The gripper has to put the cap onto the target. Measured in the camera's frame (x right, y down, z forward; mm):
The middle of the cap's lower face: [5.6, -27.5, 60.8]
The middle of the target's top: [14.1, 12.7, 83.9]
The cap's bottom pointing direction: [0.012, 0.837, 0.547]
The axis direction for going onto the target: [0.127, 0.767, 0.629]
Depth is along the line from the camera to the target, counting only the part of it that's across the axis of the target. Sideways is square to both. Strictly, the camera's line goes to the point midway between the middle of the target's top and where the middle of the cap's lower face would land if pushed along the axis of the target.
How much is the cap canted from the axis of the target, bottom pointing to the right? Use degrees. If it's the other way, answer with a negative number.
-6.1
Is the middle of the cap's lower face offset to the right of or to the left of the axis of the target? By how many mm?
3.2 mm left
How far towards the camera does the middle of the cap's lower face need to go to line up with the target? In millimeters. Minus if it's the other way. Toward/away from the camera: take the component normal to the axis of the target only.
7.4
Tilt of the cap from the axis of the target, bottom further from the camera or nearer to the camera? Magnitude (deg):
6.8° nearer
